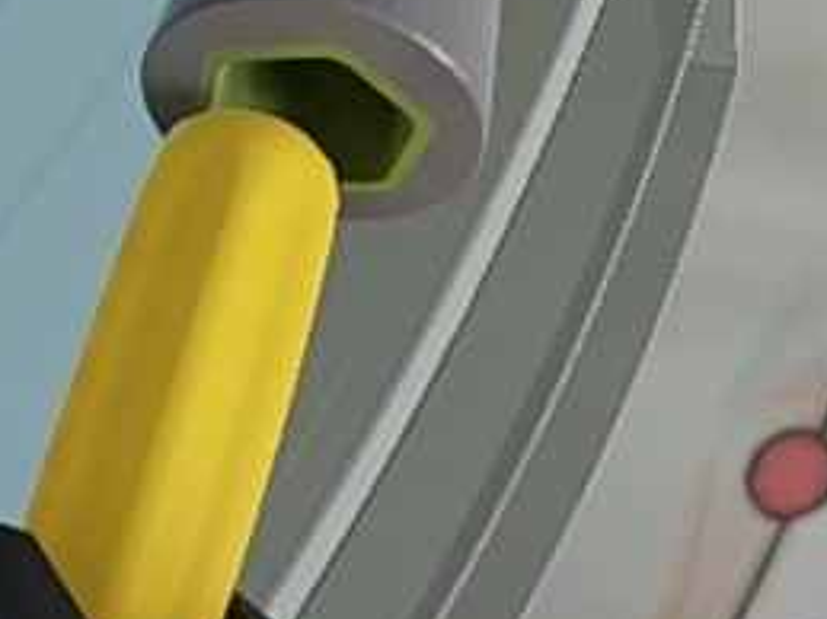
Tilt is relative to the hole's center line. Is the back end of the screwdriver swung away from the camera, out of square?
Yes

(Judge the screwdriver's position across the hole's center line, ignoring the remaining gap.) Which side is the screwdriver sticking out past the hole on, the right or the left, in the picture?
left

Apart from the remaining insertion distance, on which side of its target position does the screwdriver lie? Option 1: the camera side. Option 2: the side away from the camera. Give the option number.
2
